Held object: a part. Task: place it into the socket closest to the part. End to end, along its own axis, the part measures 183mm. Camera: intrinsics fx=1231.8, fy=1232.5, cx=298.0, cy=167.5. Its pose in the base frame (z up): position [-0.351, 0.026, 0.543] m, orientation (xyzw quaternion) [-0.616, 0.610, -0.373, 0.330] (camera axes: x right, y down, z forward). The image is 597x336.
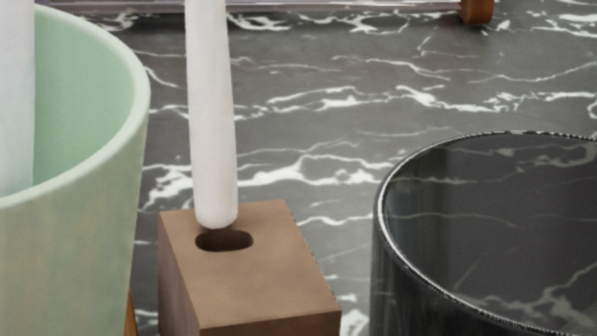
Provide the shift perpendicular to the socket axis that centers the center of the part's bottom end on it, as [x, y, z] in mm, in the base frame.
[-6.4, -2.2, 0.0]
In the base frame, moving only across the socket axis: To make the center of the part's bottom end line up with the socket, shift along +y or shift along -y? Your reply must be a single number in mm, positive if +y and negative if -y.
-2.2
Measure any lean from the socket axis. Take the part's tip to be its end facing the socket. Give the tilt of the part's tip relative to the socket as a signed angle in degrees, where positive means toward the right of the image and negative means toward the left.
+5°
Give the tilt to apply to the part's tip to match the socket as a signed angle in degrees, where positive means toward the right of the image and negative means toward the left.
-5°
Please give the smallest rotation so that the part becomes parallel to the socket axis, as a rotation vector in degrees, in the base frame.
[5, -11, 0]
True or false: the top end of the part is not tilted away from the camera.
False
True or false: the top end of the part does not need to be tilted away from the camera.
True
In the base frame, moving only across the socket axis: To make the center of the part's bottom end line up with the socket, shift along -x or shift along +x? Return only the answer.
-x
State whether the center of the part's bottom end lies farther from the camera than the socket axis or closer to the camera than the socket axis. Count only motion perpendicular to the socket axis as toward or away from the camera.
Farther
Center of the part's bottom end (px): [217, 228]
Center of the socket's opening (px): [224, 240]
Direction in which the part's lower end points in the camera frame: [0.03, 0.94, 0.33]
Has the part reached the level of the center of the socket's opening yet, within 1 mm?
Yes
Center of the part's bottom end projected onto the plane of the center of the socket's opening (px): [217, 229]
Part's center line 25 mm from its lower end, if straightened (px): [219, 157]
